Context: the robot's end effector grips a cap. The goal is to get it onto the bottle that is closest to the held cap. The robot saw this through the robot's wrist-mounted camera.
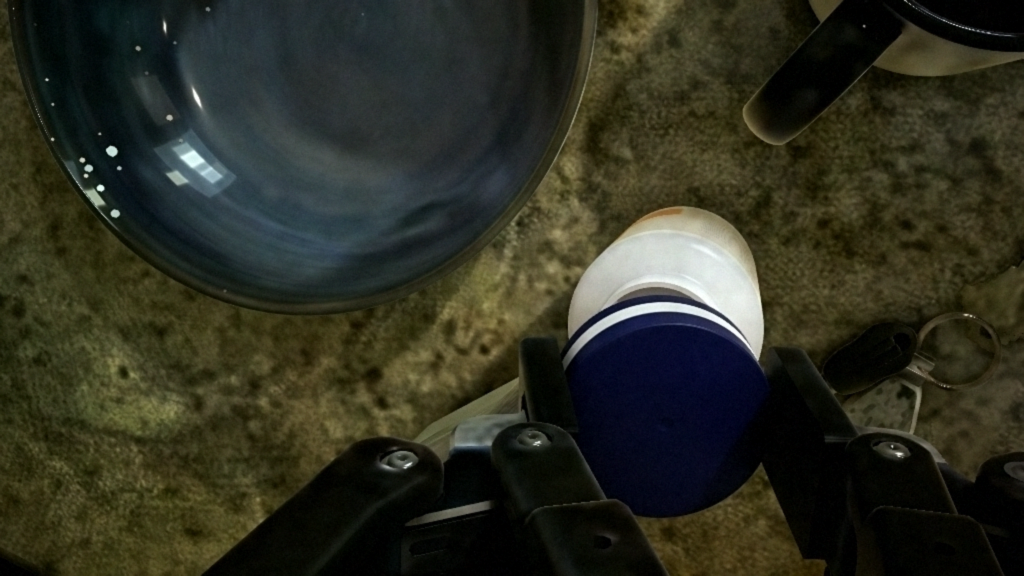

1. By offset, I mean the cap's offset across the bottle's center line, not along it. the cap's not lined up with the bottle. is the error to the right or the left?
to the right

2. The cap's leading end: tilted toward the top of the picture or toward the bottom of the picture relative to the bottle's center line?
up

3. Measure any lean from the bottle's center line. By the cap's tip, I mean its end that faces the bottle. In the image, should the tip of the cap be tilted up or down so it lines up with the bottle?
down

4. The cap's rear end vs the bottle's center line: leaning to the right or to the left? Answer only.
right

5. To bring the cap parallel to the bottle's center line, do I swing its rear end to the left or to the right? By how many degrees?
left, 13°

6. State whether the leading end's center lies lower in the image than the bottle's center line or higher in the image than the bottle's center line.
higher
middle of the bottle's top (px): (656, 348)
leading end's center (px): (654, 392)
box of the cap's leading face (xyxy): [550, 294, 759, 483]
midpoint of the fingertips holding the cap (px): (653, 385)
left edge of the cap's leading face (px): (549, 395)
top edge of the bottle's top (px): (658, 280)
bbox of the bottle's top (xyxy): [589, 281, 726, 413]
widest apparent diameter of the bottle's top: 137 px
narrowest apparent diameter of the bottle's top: 129 px
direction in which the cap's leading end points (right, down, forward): [0.00, -0.32, 0.95]
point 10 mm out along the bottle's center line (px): (652, 358)
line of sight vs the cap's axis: 27°

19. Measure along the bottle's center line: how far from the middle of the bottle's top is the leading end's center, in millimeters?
Can't tell exactly from nearly end-on: roughly 31 to 54 mm. A side view would settle it.
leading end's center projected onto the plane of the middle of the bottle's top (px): (668, 344)
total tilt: 16°
